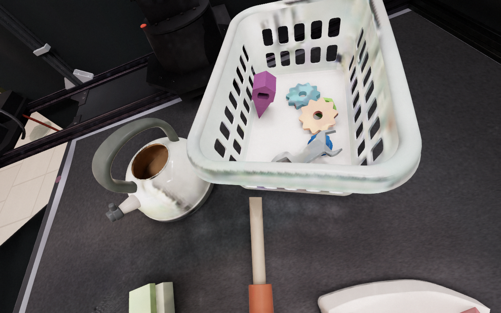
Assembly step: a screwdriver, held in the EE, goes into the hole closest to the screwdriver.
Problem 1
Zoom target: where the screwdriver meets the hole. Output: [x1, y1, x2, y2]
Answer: [160, 40, 400, 280]
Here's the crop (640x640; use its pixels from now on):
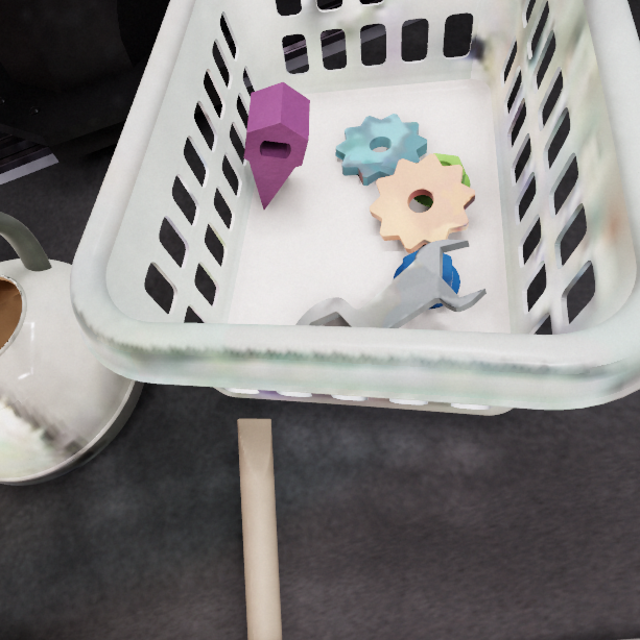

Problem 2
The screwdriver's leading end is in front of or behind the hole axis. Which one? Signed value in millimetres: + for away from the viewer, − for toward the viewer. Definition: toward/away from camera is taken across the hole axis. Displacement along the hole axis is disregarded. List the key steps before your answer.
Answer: Leading end at (254, 419), hole at (275, 149)
Gap along the axis ≈ 149.7 mm
Pushed straight in, it lands at (274, 146)
Its miss has a component of 2.8 px toward the viewer
Scale that way ≈ 1.41 px/mm
Offset = 2.8 / 1.41 = 2.0 mm
Answer: -2.0

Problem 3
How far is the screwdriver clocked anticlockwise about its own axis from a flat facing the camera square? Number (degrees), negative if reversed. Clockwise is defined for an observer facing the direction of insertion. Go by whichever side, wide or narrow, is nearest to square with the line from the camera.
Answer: -9

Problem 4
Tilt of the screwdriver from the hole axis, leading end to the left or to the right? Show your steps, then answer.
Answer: Leading end at (254, 419)
50 mm back along its center line: (260, 557)
If it were straight, that would be at (243, 557)
The difference has a component of 17.0 px to the right
At about 2.88 px/mm, that's 17.0 / 2.88 = 5.9 mm
Its back end leans asin(5.9 / 50) = 7° that way, so its leading end points to the left
Answer: left

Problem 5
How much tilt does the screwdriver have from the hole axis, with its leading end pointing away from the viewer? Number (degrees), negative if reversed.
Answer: 3
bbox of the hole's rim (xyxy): [259, 140, 291, 158]
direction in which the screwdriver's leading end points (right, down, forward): [-0.03, -0.85, 0.53]
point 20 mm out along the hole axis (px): (273, 177)
